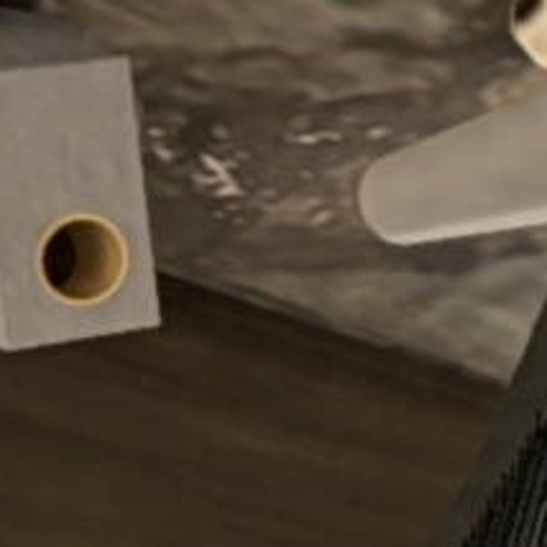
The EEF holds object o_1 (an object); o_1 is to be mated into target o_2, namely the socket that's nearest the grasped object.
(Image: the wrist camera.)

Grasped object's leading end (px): (398, 198)
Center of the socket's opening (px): (82, 259)
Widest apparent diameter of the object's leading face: 92 px
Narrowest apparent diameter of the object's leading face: 84 px
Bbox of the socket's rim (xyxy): [41, 219, 122, 300]
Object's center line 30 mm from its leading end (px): (509, 168)
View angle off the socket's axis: 12°
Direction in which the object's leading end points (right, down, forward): [-0.46, 0.19, 0.87]
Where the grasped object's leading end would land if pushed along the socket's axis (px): (108, 212)

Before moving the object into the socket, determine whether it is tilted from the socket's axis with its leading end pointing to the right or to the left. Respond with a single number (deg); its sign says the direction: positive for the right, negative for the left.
-1

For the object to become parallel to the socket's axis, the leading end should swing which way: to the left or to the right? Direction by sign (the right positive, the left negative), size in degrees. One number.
1

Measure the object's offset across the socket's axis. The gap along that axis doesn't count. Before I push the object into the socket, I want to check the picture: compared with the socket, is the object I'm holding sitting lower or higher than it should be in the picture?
higher

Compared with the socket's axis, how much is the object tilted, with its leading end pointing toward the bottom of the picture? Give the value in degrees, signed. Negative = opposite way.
5

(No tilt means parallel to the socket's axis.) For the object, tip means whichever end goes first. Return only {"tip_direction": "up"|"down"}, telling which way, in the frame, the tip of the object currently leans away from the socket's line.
{"tip_direction": "down"}
